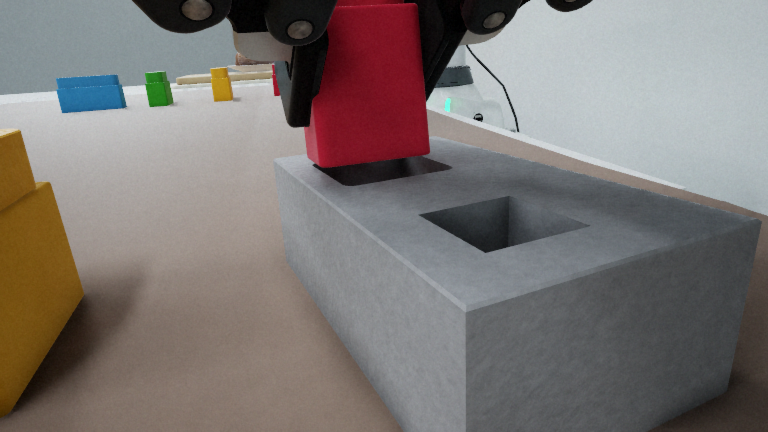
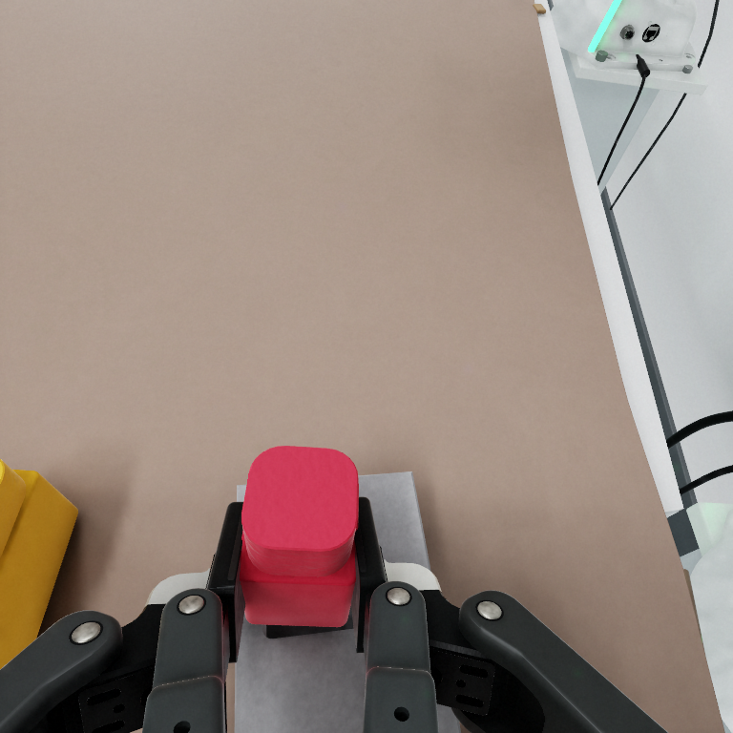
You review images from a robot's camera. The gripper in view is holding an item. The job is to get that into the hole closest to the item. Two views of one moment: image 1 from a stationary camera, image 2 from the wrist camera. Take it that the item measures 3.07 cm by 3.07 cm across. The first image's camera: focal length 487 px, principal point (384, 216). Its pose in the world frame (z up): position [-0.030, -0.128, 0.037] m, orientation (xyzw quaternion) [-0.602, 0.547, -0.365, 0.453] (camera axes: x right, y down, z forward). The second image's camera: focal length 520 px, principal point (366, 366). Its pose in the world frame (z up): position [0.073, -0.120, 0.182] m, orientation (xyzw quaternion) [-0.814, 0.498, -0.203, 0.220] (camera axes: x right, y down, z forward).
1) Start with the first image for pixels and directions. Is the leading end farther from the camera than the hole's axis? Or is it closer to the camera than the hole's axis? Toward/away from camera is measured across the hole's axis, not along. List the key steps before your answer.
The first image: leading end at (365, 156), hole at (379, 166)
The second image: leading end at (300, 573), hole at (313, 576)
Let g be the gap along the axis, d the offset away from the first image's camera, and s the offset to the right in the first image
s ≈ -3.9 mm
In the first image it looks 3.0 mm out along the axis: 0.97 g + 0.23 d = 3.0
In the second image it looks 0.5 mm out along the axis: 0.21 g + 0.96 d - 0.19 s = 0.5
Solving: g = 3.3 mm, d = -1.0 mm
=> closer
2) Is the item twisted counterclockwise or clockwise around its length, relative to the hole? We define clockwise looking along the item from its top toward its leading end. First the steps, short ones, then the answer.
Across its leading end, its midline runs from (313, 162) to (414, 150)
Matched to the hole, that would run from (314, 163) to (411, 149)
So it's rolled about 8° clockwise
=> clockwise
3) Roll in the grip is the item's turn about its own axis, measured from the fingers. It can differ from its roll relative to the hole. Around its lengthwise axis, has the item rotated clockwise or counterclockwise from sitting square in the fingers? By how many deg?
clockwise, 4°
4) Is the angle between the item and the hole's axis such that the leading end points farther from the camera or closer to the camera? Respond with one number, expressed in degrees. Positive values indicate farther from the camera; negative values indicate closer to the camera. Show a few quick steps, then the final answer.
If it were straight, the item would be seen about 78° from end-on
It's seen about 84° from end-on
Its top leans 84 - 78 = 6° farther from the camera, so its leading end points closer to the camera
=> -6
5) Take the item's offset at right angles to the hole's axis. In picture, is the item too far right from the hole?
No
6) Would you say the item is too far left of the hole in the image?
Yes
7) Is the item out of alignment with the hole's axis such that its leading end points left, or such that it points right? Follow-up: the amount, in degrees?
right, 2°
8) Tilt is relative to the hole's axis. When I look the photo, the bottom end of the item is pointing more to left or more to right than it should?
right
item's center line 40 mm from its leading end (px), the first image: (350, 10)
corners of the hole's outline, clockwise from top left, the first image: (309, 164), (403, 150), (457, 168), (346, 187)
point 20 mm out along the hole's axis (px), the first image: (375, 96)
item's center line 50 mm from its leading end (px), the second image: (302, 504)
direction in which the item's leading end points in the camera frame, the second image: [-0.10, 0.64, 0.76]
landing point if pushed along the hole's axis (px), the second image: (300, 576)
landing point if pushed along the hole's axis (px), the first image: (366, 167)
